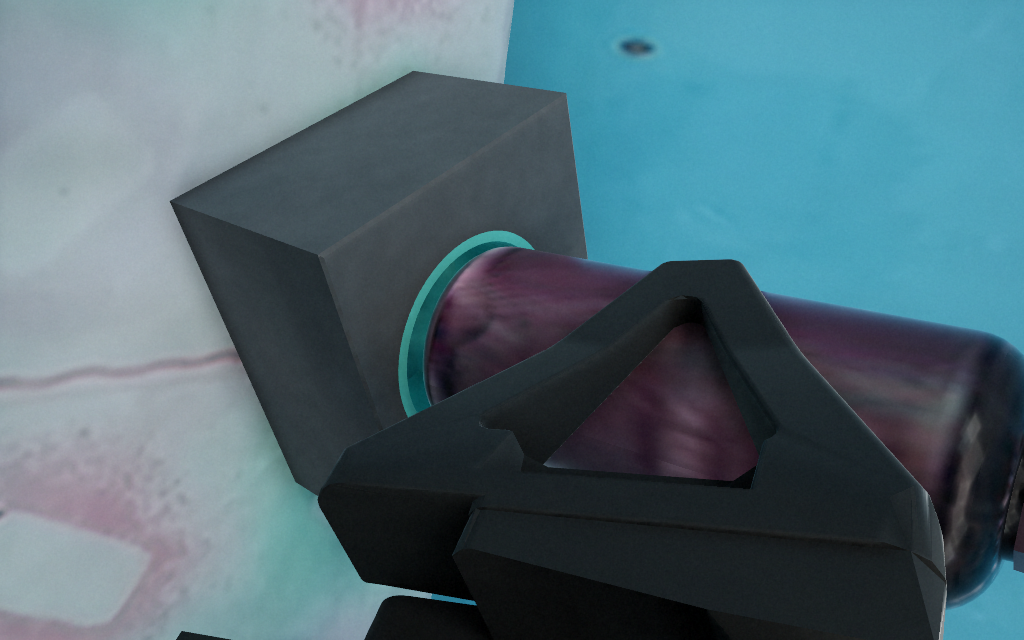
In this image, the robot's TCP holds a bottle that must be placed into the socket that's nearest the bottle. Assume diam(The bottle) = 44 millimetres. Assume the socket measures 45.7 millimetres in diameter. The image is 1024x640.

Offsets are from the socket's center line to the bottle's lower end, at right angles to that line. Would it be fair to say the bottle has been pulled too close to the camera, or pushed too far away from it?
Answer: pulled
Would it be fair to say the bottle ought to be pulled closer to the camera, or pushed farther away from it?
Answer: pushed
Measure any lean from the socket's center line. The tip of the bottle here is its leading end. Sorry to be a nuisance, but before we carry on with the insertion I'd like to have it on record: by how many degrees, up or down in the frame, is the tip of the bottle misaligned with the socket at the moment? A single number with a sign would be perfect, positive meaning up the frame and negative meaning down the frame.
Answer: -5°
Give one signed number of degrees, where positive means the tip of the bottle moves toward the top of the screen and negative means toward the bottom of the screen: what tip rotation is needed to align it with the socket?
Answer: 5
